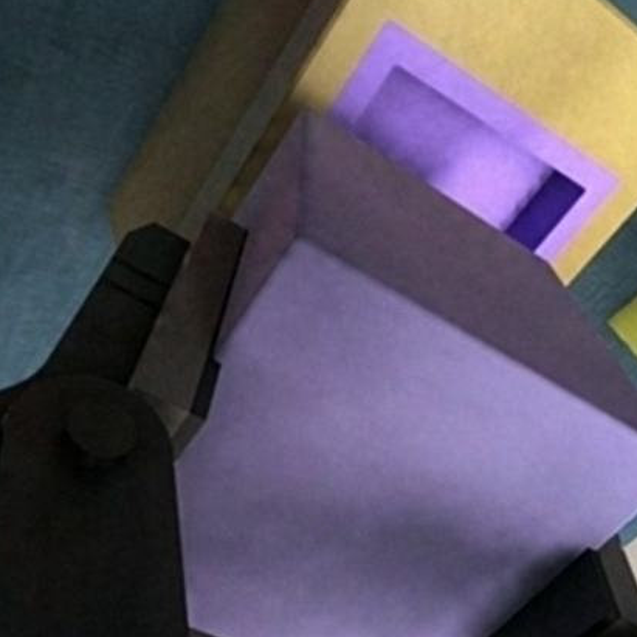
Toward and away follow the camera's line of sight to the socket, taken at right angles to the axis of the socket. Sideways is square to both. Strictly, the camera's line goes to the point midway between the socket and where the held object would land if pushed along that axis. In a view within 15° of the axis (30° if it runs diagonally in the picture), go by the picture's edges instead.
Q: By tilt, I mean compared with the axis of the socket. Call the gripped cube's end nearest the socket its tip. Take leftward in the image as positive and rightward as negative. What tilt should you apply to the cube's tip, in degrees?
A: 5°

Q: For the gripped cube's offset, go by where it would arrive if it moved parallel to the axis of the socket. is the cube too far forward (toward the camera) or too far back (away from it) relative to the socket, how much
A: too far forward, 6.7 mm

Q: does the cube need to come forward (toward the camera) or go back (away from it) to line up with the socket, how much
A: back, 6.7 mm

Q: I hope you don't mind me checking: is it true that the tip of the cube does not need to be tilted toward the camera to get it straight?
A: No

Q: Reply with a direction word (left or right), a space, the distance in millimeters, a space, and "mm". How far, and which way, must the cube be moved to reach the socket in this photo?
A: right 17.3 mm

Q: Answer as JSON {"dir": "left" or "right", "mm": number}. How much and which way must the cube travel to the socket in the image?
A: {"dir": "right", "mm": 17.3}

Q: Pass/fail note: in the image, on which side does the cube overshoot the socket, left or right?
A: Left
